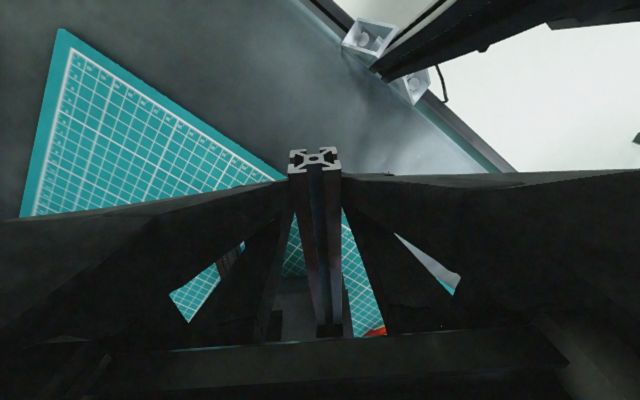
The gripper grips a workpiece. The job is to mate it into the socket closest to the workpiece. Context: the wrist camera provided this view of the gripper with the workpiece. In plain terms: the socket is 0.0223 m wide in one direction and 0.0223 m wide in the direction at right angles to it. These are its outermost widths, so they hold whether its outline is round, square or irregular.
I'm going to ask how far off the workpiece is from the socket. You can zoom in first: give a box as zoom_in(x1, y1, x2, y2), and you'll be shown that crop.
zoom_in(260, 250, 380, 370)
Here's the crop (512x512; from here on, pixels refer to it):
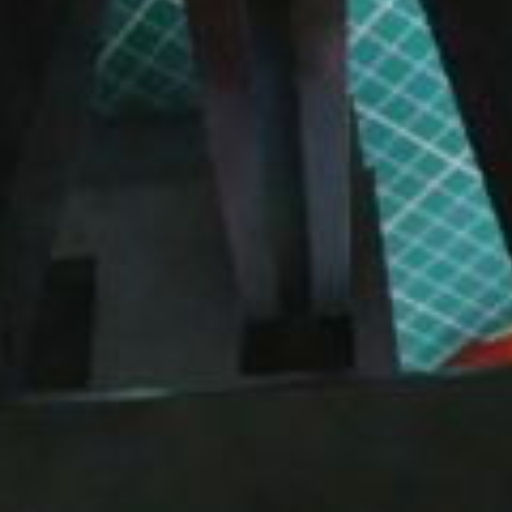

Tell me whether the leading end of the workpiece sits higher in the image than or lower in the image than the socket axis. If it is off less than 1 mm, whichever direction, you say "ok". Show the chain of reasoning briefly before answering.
Leading end at [292, 261], socket at [293, 304]
Gap along the axis ≈ 4.6 mm
Pushed straight in, it lands at [293, 267]
Its miss has a component of 37.0 px up in the image
Scale that way ≈ 5.76 px/mm
Offset = 37.0 / 5.76 = 6.4 mm
Answer: Higher

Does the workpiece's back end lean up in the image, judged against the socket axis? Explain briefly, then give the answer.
Leading end at [292, 261]
50 mm back along its center line: [278, 123]
If it were straight, that would be at [279, 180]
The difference has a component of 58.5 px up in the image
At about 6.62 px/mm, that's 58.5 / 6.62 = 8.8 mm
Its back end leans asin(8.8 / 50) = 10° that way, so its leading end points down in the image
Answer: Yes

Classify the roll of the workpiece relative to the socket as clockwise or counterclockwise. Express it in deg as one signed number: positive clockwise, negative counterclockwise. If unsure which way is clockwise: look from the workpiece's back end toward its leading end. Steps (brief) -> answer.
Across its leading end, its midline runs from [241, 266] to [343, 256]
Matched to the socket, that would run from [241, 265] to [343, 257]
So it's rolled about 1° counterclockwise
Answer: -1

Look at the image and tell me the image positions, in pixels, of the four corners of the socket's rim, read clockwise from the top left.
[234, 245], [343, 237], [357, 368], [238, 376]

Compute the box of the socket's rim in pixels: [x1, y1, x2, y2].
[234, 237, 357, 376]

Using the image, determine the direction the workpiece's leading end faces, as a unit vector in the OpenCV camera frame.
[0.07, 0.78, 0.62]
